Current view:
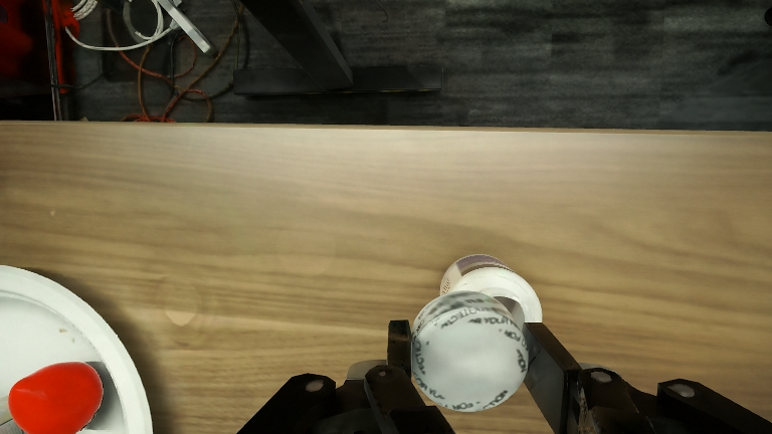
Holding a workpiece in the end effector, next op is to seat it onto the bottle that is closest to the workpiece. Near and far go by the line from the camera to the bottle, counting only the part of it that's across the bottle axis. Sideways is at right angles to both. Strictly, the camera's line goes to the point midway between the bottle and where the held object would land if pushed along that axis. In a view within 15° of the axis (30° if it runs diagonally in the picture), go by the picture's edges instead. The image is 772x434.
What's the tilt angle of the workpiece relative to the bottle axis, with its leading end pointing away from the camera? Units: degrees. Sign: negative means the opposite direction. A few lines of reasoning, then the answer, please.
Leading end at (462, 337)
10 mm back along its center line: (467, 351)
If it were straight, that would be at (465, 345)
The difference has a component of 6.7 px away from the camera
At about 2.87 px/mm, that's 6.7 / 2.87 = 2.3 mm
Its rear end leans asin(2.3 / 10) = 13° that way, so its leading end points towards the camera
Answer: -13
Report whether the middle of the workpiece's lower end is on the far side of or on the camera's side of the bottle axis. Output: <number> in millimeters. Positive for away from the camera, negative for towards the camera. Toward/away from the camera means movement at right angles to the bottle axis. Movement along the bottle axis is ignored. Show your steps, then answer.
Leading end at (462, 337), bottle at (499, 328)
Gap along the axis ≈ 27.8 mm
Pushed straight on, it lands at (457, 318)
Its miss has a component of 24.9 px towards the camera
Scale that way ≈ 2.32 px/mm
Offset = 24.9 / 2.32 = 10.7 mm
Answer: -10.7
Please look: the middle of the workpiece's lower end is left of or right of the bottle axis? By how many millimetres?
14.7 mm left
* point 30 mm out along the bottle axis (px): (512, 351)
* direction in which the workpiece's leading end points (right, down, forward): [0.01, -0.25, 0.97]
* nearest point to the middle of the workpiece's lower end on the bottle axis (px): (511, 349)
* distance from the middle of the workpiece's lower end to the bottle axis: 18.2 mm
